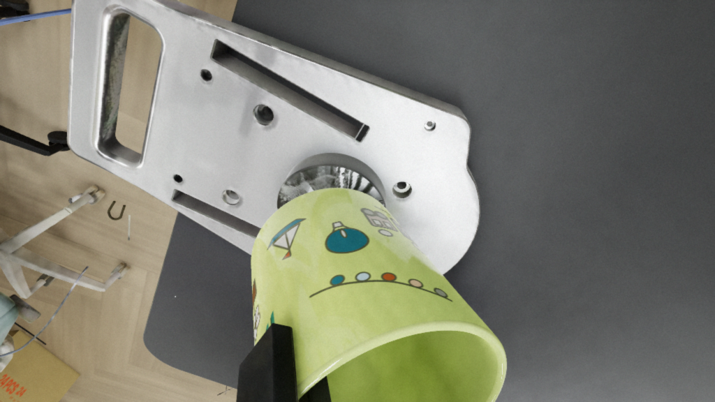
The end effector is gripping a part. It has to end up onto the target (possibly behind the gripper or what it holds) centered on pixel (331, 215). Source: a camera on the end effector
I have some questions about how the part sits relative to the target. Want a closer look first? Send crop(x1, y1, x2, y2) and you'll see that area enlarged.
crop(130, 52, 480, 402)
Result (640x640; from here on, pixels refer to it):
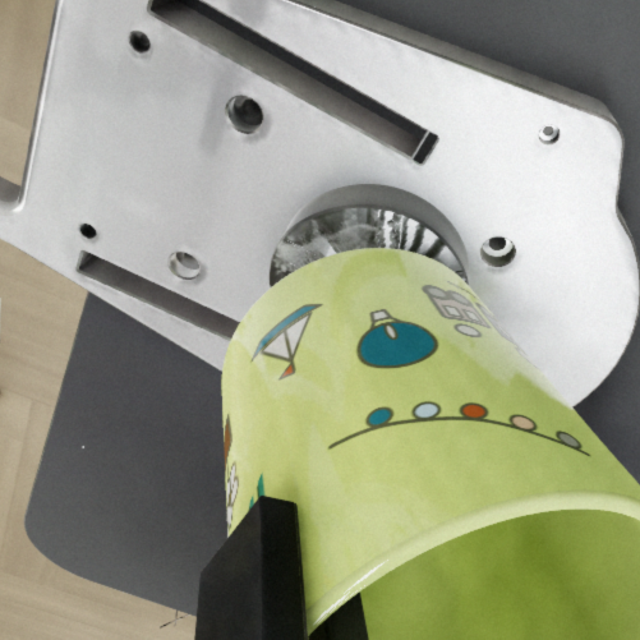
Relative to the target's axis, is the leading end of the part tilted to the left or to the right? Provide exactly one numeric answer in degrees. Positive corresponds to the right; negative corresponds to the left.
-21
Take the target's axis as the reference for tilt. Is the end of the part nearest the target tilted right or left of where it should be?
left
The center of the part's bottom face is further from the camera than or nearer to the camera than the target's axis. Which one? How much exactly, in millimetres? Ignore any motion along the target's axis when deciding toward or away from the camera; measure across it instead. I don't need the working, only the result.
further, 5.1 mm
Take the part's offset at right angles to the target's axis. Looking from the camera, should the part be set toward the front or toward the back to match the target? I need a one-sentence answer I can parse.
It should be set toward the front.
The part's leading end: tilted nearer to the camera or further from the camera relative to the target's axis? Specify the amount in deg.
further, 11 deg
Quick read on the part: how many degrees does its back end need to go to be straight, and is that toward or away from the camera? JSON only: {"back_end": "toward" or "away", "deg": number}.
{"back_end": "away", "deg": 11}
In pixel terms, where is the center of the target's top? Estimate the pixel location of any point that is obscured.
[368, 297]
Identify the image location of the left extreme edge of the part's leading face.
[223, 364]
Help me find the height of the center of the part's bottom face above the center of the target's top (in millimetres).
29.6 mm
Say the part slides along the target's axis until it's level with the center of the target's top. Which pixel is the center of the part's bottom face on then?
[375, 311]
